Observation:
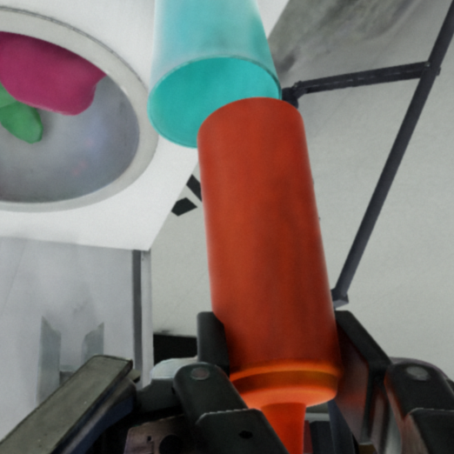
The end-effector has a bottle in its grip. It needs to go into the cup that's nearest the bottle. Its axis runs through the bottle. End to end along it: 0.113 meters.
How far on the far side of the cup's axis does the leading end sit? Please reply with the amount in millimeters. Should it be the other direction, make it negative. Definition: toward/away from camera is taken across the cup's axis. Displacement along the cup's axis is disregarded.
-4.0
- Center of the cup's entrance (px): x=213, y=107
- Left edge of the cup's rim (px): x=150, y=117
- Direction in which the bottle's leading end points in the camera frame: [-0.02, -0.92, 0.39]
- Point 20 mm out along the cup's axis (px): x=217, y=153
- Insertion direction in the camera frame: [-0.02, -0.92, 0.39]
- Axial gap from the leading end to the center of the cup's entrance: 16.2 mm
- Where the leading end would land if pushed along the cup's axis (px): x=244, y=94
